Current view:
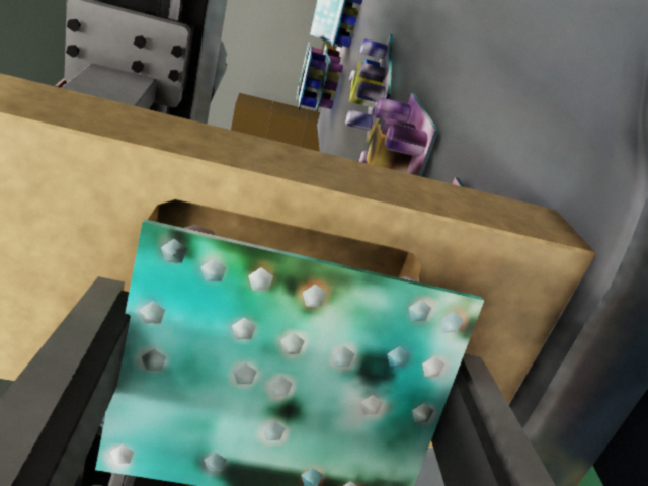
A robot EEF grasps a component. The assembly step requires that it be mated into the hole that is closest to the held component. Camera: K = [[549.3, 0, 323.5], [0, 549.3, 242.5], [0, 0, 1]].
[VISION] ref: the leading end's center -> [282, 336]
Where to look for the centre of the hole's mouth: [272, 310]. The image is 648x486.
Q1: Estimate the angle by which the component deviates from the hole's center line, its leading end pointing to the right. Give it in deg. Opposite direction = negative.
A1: -2
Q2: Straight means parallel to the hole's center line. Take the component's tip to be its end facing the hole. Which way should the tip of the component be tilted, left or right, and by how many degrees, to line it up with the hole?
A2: Right, 2 degrees
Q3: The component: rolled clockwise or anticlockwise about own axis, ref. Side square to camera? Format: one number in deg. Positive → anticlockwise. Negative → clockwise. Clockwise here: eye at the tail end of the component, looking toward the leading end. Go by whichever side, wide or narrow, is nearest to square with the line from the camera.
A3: -17
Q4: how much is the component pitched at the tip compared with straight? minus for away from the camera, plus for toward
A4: -12°
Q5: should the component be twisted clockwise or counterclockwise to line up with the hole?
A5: counterclockwise
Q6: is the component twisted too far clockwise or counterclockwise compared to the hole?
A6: clockwise
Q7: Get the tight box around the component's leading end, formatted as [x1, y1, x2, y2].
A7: [134, 217, 431, 436]
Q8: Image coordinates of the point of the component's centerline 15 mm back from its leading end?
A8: [284, 379]
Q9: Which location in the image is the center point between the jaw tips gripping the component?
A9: [290, 354]
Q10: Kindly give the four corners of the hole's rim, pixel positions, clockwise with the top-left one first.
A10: [150, 193], [428, 255], [367, 402], [128, 361]
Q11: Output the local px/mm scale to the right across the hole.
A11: 5.1
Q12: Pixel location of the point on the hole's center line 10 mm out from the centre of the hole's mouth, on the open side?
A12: [269, 343]
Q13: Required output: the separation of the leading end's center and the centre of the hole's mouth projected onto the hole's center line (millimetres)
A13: 7 mm
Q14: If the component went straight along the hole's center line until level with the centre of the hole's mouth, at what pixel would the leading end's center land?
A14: [283, 312]
